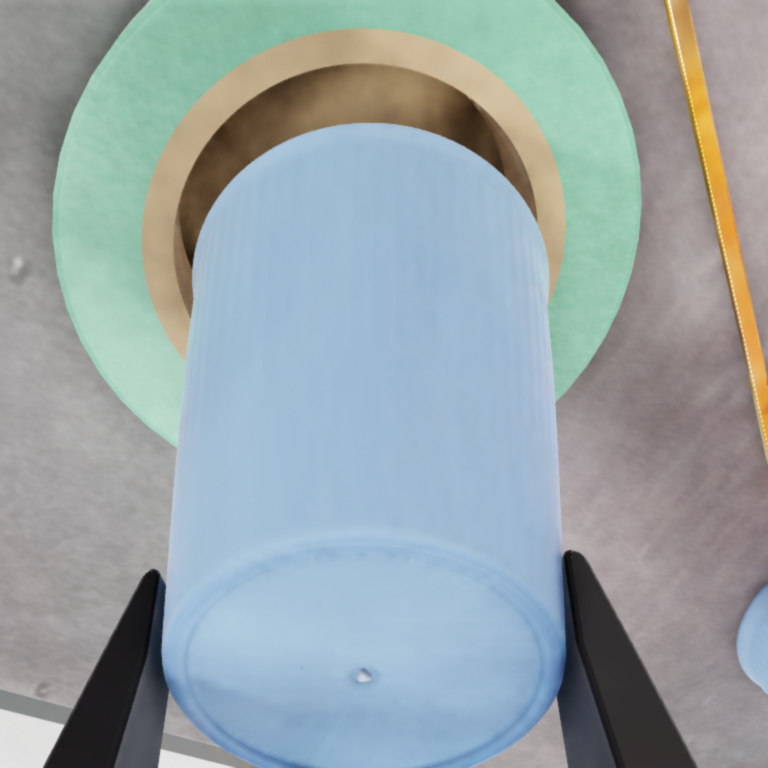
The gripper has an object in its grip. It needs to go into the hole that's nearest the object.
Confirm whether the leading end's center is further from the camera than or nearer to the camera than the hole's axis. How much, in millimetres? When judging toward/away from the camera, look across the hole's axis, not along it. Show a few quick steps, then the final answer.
Leading end at (371, 295), hole at (360, 255)
Gap along the axis ≈ 9.1 mm
Pushed straight in, it lands at (365, 280)
Its miss has a component of 25.8 px further from the camera
Scale that way ≈ 3.81 px/mm
Offset = 25.8 / 3.81 = 6.8 mm
So: 6.8 mm further

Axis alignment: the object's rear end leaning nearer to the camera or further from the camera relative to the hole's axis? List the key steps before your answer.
Leading end at (371, 295)
50 mm back along its center line: (368, 426)
If it were straight, that would be at (407, 399)
The difference has a component of 14.4 px further from the camera
At about 4.46 px/mm, that's 14.4 / 4.46 = 3.2 mm
Its rear end leans asin(3.2 / 50) = 4° that way, so its leading end points nearer to the camera
So: further
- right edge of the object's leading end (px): (545, 248)
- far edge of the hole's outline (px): (413, 401)
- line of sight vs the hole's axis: 22°
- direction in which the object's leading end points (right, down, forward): [0.00, -0.58, 0.81]
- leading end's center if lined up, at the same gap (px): (365, 268)
